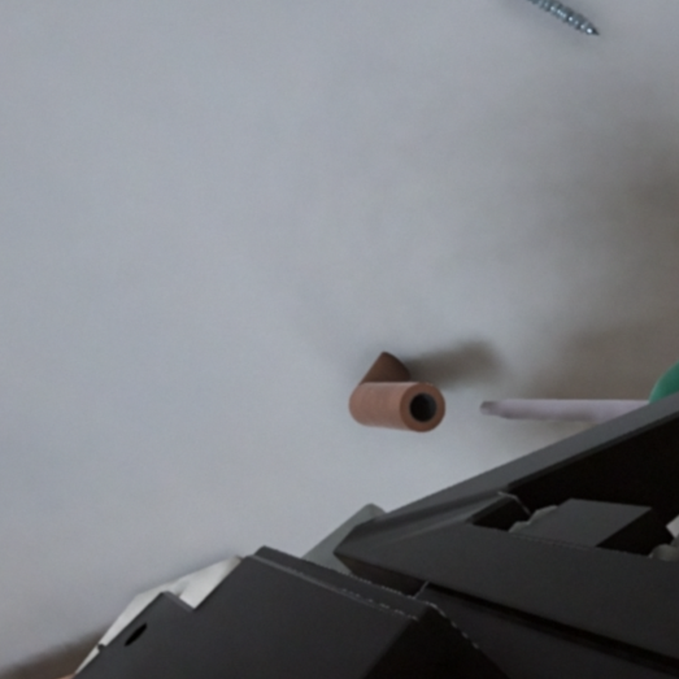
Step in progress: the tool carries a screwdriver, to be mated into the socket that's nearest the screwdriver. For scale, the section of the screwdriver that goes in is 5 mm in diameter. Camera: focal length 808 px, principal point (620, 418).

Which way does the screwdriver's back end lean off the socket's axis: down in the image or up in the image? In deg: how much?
up, 1°
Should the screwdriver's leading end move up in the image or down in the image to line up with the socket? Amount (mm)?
down, 0.6 mm
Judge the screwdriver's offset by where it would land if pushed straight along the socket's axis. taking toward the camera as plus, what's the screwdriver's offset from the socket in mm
-3.7 mm
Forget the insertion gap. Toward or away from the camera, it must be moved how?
Toward the camera
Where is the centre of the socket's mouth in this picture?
(423, 407)
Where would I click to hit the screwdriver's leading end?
(480, 408)
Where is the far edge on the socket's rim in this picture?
(436, 408)
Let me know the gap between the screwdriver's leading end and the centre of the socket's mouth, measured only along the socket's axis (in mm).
27.0 mm
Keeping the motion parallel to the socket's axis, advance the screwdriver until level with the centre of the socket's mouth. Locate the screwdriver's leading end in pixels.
(435, 406)
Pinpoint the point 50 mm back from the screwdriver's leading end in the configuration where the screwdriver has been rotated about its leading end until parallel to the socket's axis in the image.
(594, 414)
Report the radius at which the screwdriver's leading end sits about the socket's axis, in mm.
3.8 mm
